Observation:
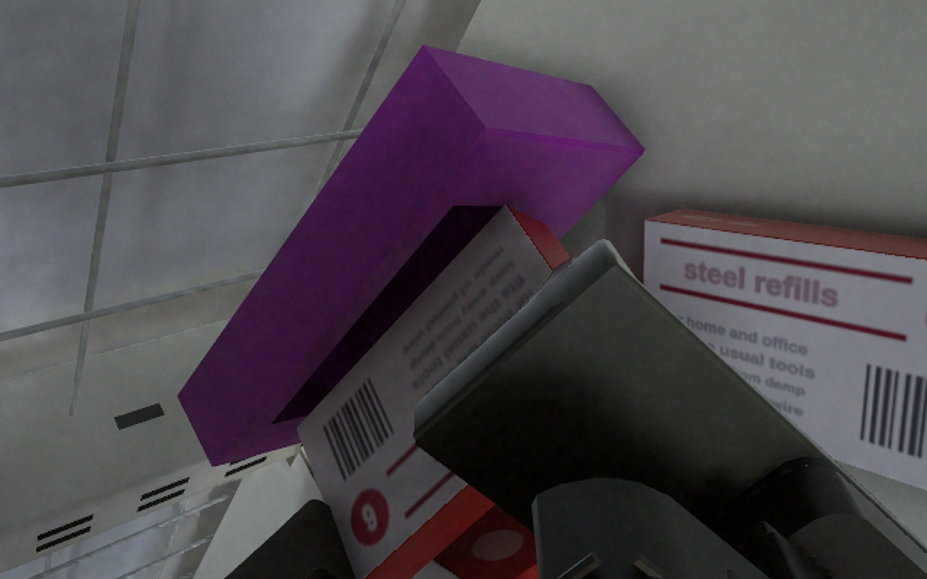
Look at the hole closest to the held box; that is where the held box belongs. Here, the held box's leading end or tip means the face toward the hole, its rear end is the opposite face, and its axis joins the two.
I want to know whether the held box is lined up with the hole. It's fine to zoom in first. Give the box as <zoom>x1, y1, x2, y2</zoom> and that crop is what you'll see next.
<zoom>240, 50, 730, 540</zoom>
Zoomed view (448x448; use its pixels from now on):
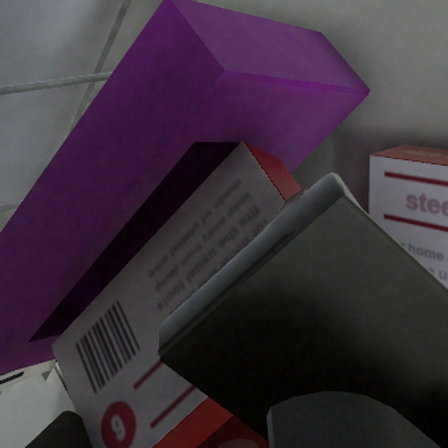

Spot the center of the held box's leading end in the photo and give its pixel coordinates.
[160, 255]

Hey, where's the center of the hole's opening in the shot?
[128, 249]

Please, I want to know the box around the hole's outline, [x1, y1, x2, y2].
[26, 141, 246, 342]

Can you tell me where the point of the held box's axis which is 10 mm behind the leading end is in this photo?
[178, 290]

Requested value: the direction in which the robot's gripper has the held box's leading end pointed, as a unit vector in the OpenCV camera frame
[-0.41, -0.70, 0.58]

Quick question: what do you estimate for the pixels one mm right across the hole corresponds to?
4.6

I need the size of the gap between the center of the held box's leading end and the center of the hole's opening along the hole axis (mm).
4.9 mm

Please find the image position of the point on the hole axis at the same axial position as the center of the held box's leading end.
[139, 267]

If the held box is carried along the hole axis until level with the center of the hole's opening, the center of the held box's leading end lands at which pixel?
[149, 238]

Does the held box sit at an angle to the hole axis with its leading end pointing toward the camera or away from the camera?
Away

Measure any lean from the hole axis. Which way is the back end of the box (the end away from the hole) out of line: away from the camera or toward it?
Toward it

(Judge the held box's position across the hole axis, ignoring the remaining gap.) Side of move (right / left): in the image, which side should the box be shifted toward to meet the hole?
Left

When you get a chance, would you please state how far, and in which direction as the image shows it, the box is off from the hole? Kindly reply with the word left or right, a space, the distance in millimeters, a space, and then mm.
right 5.1 mm

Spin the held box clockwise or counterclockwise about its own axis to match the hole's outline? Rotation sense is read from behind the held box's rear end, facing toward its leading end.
Counterclockwise

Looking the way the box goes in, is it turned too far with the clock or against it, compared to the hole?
With it

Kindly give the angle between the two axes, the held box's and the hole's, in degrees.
15 deg
